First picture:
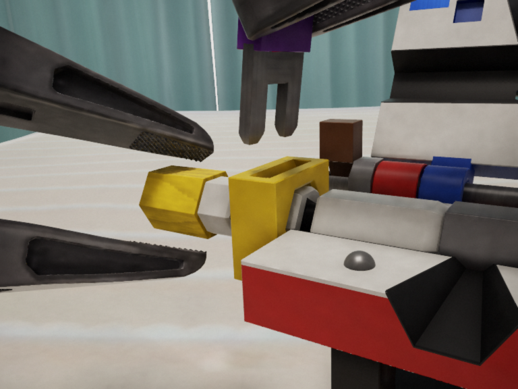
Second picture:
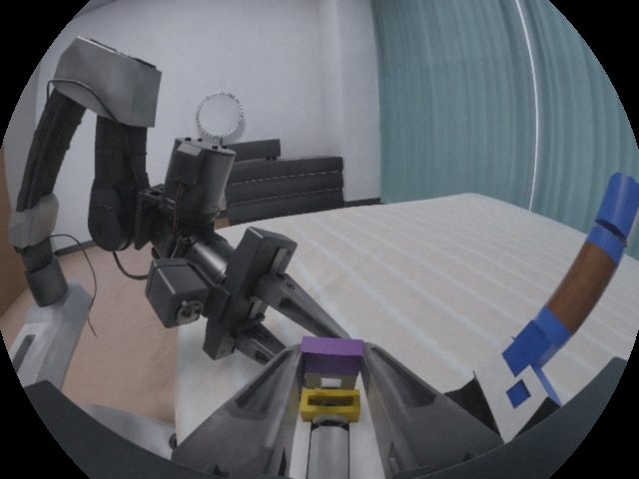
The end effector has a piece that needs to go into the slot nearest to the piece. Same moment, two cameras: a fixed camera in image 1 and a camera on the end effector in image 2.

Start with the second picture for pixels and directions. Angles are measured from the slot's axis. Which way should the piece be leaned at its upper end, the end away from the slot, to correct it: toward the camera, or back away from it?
Back away from it
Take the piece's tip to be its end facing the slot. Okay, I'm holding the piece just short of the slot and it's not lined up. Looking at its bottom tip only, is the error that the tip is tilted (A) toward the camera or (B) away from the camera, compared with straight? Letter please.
B
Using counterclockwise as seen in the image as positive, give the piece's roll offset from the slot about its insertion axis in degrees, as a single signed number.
-4
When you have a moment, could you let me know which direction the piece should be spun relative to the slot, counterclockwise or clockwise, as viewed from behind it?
Counterclockwise
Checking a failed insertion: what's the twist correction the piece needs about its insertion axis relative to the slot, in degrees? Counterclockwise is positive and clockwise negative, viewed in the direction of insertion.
4°
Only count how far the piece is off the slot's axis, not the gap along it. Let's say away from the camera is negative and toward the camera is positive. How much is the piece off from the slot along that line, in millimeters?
-4.3 mm
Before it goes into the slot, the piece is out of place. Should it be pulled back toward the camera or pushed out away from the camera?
Pulled back
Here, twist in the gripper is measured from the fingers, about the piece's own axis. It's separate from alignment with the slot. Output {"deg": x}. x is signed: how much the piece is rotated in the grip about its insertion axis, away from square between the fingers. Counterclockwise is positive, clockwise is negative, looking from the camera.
{"deg": -6}
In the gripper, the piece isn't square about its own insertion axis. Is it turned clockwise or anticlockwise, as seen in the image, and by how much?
clockwise, 6°
